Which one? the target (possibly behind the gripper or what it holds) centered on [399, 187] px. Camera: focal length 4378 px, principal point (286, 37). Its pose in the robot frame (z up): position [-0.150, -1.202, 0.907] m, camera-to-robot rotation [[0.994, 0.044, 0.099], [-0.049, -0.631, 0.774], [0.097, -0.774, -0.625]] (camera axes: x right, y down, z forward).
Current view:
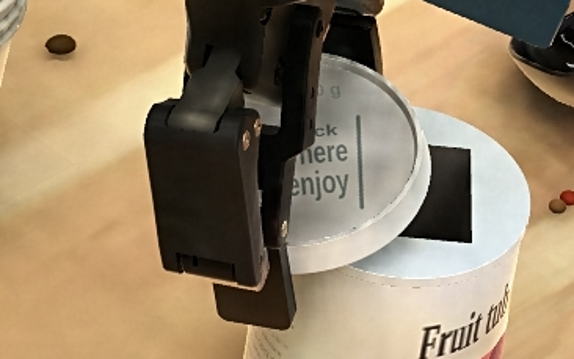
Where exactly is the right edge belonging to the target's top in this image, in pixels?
(532, 206)
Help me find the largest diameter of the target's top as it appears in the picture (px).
263
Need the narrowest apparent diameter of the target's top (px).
168
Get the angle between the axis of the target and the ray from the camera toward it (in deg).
50
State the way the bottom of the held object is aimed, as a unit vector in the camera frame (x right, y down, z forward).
[0.03, 0.69, 0.72]
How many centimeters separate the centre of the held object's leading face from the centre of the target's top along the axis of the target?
0.73 cm
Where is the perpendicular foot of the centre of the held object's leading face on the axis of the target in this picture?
(402, 168)
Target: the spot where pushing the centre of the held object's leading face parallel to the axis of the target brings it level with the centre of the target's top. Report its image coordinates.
(289, 188)
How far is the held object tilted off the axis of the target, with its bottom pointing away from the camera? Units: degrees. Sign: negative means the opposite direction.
8
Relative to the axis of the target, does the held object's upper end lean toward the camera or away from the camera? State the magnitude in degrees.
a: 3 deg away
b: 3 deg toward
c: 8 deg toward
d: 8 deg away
c
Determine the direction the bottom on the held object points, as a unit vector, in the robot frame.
[0.14, 0.12, -0.98]
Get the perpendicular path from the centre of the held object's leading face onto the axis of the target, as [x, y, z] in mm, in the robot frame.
[32.0, 2.5, 0.0]
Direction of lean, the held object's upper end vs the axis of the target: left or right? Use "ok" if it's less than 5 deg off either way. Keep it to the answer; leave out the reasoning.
Left
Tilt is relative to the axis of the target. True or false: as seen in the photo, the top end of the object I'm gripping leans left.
True
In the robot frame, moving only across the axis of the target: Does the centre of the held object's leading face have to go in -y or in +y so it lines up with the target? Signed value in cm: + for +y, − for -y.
0.25
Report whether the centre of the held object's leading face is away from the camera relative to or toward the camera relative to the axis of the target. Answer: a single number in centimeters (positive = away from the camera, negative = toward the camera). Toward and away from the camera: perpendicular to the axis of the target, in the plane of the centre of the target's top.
-0.73
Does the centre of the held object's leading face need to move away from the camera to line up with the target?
Yes
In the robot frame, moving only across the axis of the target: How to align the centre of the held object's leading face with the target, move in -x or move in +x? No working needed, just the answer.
+x
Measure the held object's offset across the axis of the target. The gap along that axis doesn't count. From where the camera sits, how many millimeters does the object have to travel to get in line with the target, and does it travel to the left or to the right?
31.3 mm, to the right
